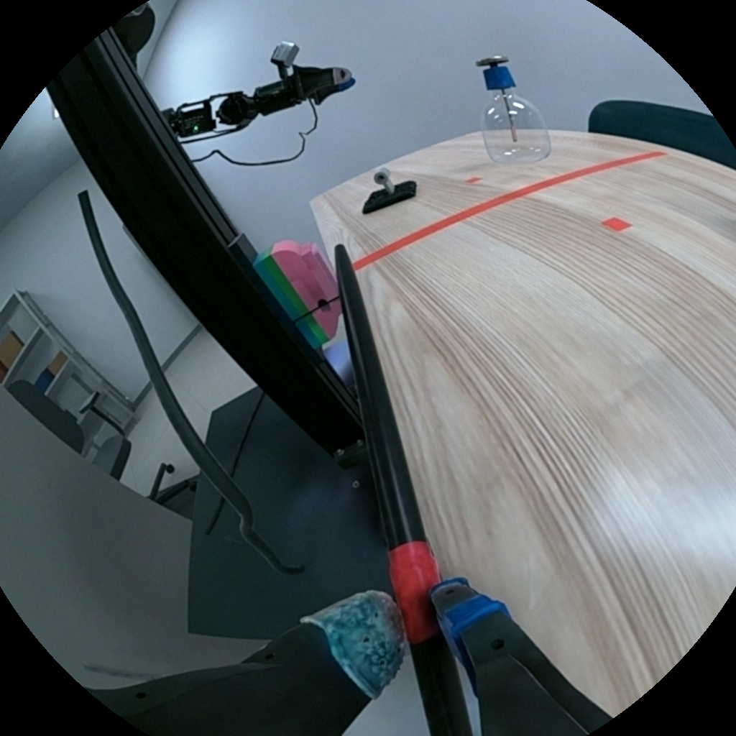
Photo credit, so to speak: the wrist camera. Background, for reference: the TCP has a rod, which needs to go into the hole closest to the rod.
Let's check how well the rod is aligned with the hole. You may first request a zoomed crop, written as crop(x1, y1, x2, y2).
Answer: crop(280, 130, 440, 290)
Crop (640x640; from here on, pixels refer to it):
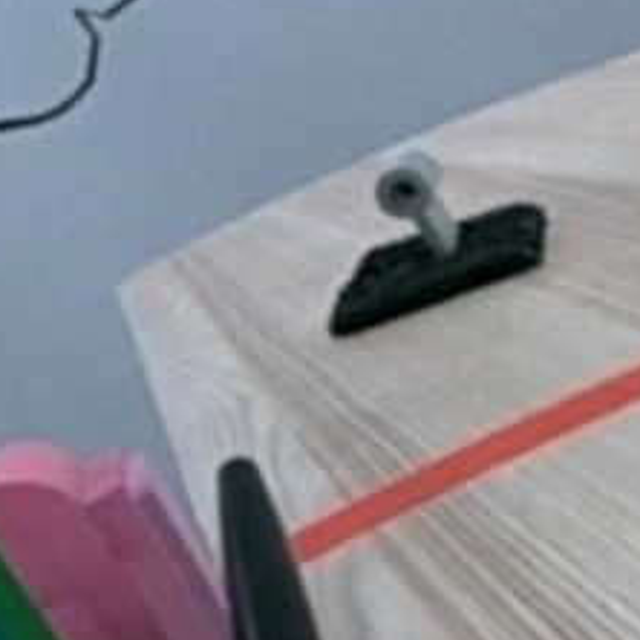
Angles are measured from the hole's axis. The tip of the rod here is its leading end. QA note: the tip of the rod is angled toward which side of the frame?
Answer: Left
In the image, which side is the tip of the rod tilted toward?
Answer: Left
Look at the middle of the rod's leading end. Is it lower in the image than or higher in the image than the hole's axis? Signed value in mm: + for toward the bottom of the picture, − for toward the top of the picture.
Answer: -6.3
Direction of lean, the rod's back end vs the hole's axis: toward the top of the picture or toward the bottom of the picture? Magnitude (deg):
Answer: down, 1°
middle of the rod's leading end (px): (237, 469)
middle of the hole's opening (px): (402, 194)
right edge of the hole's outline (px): (418, 194)
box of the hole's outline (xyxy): [387, 179, 418, 208]
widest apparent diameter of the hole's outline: 31 px
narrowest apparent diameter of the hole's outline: 28 px
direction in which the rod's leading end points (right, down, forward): [-0.17, -0.76, 0.63]
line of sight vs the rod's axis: 27°
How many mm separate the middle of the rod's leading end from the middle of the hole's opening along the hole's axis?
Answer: Hard to tell when looking along the axis: roughly 218 to 262 mm. A look from the side would help.
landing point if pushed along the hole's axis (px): (415, 177)
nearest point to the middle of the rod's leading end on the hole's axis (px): (214, 501)
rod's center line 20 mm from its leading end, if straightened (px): (205, 526)
